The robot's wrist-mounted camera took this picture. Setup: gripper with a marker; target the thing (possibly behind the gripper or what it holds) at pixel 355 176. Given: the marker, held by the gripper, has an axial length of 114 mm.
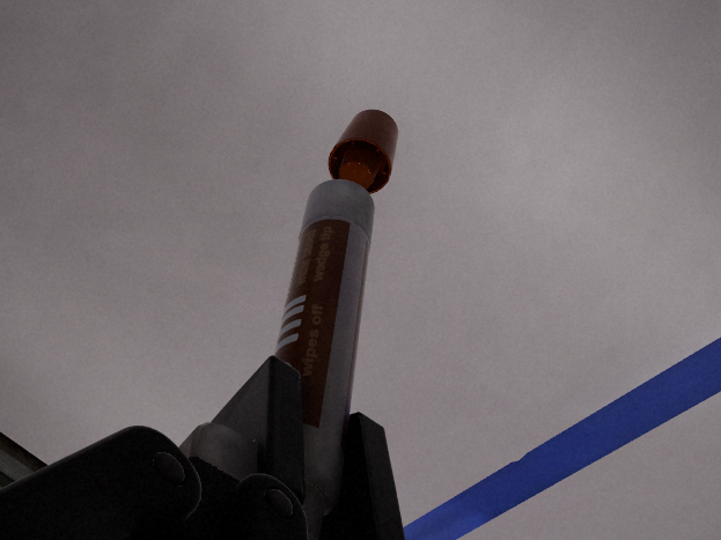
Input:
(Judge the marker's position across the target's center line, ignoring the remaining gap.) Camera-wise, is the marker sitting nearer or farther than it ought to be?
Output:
nearer
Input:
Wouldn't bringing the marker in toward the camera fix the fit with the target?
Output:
No
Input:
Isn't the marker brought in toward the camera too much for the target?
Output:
Yes
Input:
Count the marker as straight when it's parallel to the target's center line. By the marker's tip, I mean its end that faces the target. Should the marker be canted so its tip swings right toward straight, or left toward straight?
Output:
Right
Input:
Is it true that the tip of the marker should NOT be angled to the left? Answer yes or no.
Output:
yes
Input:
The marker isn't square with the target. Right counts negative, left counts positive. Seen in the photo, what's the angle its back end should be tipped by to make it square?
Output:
7°
